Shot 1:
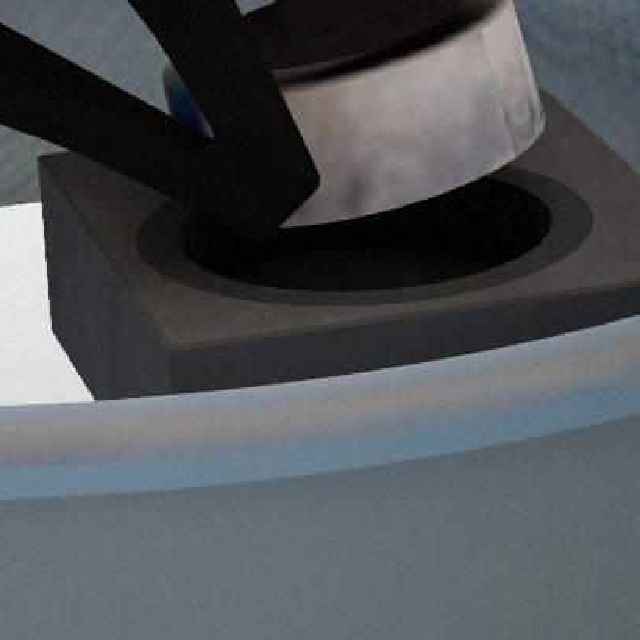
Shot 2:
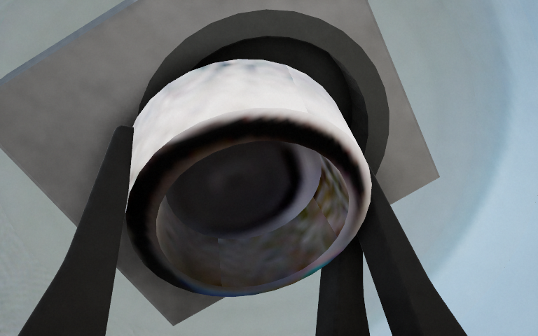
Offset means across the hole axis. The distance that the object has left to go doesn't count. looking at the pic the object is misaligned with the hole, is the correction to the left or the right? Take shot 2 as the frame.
to the right
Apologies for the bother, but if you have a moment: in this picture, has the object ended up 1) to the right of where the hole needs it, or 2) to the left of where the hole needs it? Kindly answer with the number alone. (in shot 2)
2
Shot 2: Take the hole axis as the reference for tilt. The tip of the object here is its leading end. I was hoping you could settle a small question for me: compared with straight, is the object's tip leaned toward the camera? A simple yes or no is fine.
Yes
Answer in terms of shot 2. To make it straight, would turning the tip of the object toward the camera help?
No
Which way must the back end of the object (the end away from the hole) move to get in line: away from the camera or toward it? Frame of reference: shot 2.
Toward it
